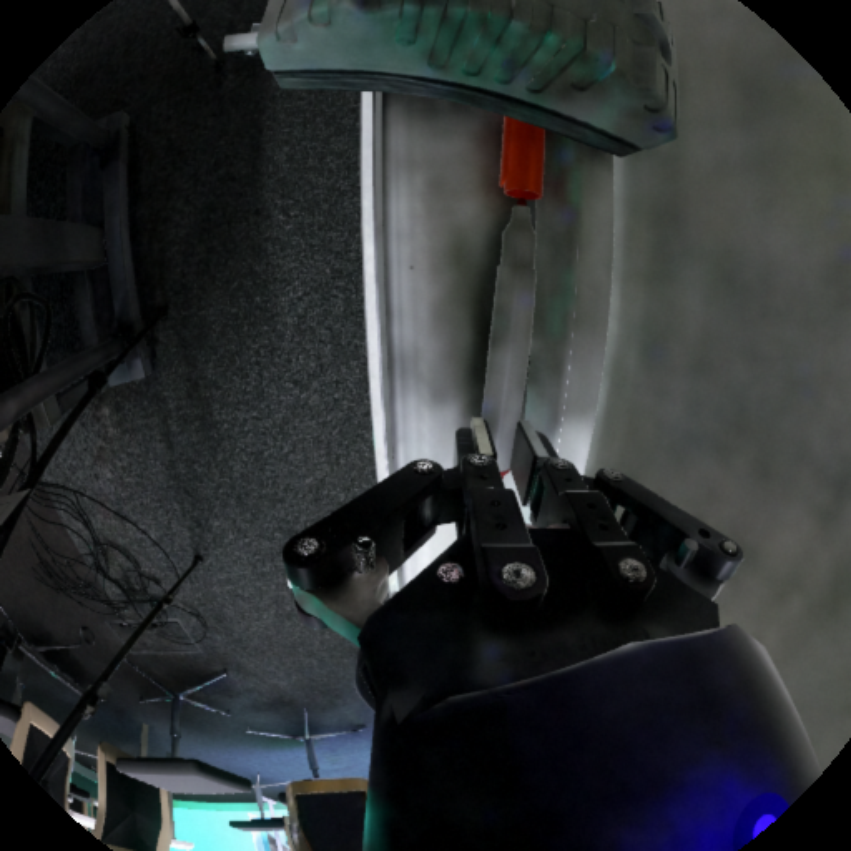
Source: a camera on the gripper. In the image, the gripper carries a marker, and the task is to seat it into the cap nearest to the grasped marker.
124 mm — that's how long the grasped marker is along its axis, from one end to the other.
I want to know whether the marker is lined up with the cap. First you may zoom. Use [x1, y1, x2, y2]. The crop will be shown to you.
[450, 140, 620, 310]
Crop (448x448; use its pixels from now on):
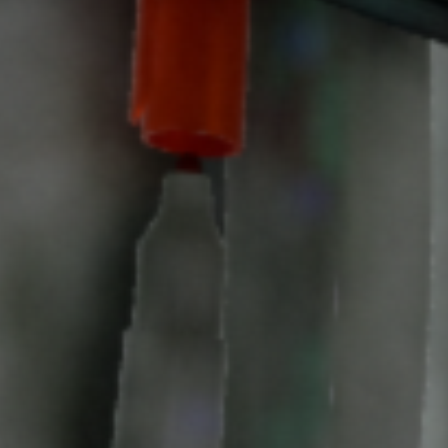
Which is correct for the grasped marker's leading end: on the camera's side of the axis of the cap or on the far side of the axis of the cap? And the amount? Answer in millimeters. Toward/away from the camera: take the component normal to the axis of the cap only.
Unclear from this view: somewhere between 10.0 mm to the camera's side and 2.0 mm to the far side. A closer look or another angle would help.
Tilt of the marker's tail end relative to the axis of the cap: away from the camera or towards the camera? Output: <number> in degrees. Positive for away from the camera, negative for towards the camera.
0
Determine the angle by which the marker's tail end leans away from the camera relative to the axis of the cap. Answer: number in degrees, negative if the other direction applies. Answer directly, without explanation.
0
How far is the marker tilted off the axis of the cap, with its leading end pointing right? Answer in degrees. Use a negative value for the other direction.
-1
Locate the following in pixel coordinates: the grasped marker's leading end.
(189, 153)
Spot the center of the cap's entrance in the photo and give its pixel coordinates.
(192, 143)
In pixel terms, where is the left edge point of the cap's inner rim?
(147, 138)
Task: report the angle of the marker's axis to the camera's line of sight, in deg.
74 degrees
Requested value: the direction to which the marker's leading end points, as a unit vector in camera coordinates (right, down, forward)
[0.06, -0.93, -0.37]
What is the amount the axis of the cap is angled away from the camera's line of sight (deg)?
74 degrees
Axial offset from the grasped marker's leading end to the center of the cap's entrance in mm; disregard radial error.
2.2 mm
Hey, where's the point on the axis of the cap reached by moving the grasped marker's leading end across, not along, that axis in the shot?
(191, 156)
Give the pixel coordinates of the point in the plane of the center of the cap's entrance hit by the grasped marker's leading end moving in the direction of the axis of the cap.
(190, 140)
